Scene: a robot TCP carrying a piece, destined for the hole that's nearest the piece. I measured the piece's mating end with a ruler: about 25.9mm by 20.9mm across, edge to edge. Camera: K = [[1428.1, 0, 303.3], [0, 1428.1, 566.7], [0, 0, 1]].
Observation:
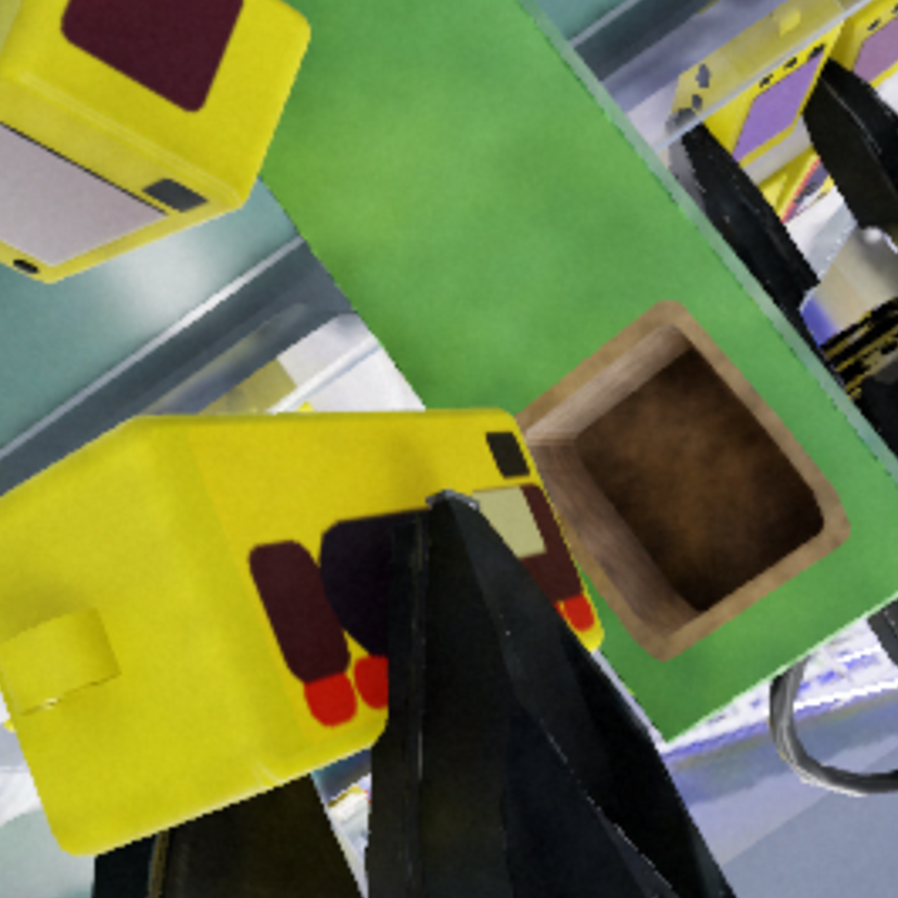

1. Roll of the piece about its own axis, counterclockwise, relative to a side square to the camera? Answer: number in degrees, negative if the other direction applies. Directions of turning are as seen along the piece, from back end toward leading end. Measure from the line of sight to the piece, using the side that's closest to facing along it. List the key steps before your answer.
Across its leading end, its midline runs from [433, 445] to [526, 674]
Square to the camera, that would run from [451, 438] to [507, 679]
So it's rolled about 10° counterclockwise
So: 10
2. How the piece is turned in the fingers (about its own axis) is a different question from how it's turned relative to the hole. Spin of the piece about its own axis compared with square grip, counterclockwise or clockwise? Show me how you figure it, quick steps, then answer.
Across its leading end, its midline runs from [433, 445] to [526, 674]
Square in the fingers, that would run from [437, 443] to [522, 676]
So it's rolled about 3° counterclockwise
So: Counterclockwise
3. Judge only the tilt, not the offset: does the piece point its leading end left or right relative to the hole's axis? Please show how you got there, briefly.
Leading end at [479, 559]
50 mm back along its center line: [185, 626]
If it were straight, that would be at [260, 612]
The difference has a component of 77.8 px left
At about 12.32 px/mm, that's 77.8 / 12.32 = 6.3 mm
Its back end leans asin(6.3 / 50) = 7° that way, so its leading end points right
So: Right
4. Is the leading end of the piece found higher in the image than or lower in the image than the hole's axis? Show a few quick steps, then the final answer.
Leading end at [479, 559], hole at [666, 480]
Gap along the axis ≈ 21.3 mm
Pushed straight in, it lands at [536, 545]
Its miss has a component of 67.1 px down in the image
Scale that way ≈ 8.82 px/mm
Offset = 67.1 / 8.82 = 7.6 mm
So: Lower
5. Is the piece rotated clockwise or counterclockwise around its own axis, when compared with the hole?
Clockwise
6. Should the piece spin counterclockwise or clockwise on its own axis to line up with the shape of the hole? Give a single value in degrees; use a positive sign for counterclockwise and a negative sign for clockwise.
13
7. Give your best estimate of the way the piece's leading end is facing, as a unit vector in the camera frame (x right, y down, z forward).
[0.53, -0.10, 0.84]
